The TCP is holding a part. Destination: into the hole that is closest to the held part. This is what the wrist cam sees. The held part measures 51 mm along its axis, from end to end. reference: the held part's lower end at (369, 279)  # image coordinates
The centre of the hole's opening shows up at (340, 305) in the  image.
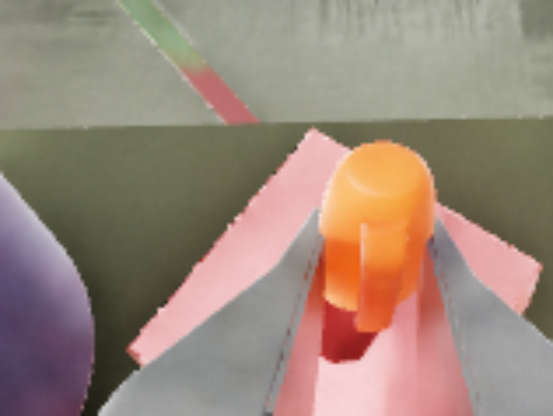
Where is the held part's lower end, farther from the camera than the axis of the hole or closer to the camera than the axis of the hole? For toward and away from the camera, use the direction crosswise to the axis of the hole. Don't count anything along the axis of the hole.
farther
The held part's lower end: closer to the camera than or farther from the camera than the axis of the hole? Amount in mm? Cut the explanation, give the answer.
2.4 mm farther
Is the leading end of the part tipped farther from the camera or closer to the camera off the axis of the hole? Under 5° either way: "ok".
ok
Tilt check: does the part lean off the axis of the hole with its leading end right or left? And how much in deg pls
4° left
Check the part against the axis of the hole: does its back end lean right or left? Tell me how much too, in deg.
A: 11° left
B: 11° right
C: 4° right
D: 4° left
C
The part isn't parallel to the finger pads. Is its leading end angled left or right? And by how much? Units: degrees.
1° left
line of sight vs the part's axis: 20°
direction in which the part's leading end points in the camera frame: [-0.07, 0.43, 0.90]
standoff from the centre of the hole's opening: 6.8 mm
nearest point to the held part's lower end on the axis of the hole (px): (338, 294)
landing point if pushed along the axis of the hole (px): (370, 291)
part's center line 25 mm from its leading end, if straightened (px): (365, 229)
